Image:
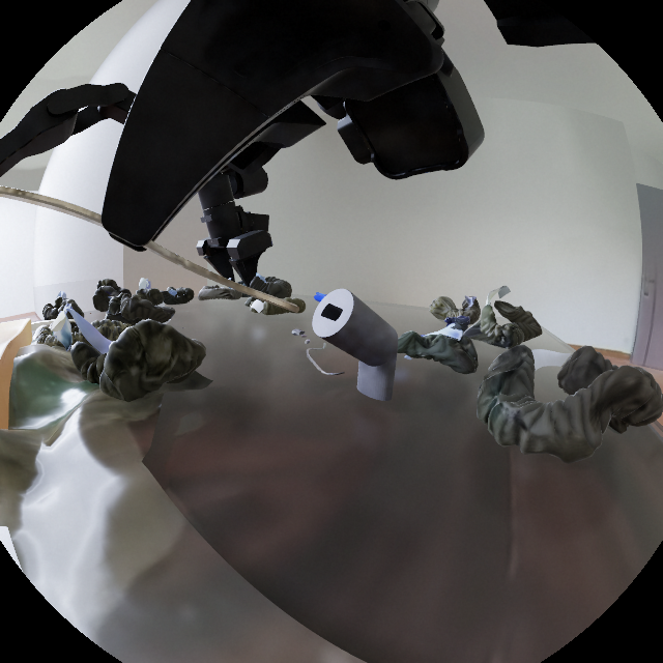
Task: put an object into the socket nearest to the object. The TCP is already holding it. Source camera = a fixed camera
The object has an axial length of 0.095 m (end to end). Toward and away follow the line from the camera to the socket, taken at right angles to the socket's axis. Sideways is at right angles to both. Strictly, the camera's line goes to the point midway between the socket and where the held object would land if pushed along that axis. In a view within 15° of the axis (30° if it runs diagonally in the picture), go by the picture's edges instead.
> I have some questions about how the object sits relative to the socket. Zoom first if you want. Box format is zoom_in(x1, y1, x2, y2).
zoom_in(200, 190, 390, 380)
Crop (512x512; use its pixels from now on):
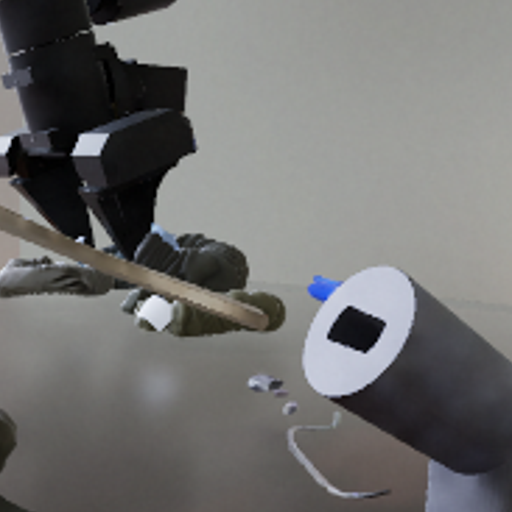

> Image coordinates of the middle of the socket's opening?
(356, 329)

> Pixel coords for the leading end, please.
(267, 322)

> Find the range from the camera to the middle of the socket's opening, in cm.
8.3 cm

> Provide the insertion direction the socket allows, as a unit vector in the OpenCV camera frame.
[0.65, 0.41, 0.64]

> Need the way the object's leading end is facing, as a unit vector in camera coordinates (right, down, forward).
[0.72, 0.28, 0.64]

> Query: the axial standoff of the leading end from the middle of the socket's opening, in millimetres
12.5

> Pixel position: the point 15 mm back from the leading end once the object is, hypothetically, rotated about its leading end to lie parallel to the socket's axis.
(147, 246)

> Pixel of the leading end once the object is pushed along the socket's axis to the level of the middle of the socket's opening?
(349, 374)

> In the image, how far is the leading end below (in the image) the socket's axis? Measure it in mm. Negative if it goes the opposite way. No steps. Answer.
+4.6

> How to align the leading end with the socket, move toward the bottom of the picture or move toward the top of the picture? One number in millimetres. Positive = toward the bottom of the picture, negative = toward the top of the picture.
-4.6

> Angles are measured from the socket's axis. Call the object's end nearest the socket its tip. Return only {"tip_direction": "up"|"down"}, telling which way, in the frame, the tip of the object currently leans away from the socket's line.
{"tip_direction": "up"}

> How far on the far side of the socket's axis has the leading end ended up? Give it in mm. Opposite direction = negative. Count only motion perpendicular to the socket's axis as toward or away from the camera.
-3.6

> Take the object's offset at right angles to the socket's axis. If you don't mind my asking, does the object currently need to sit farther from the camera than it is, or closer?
farther
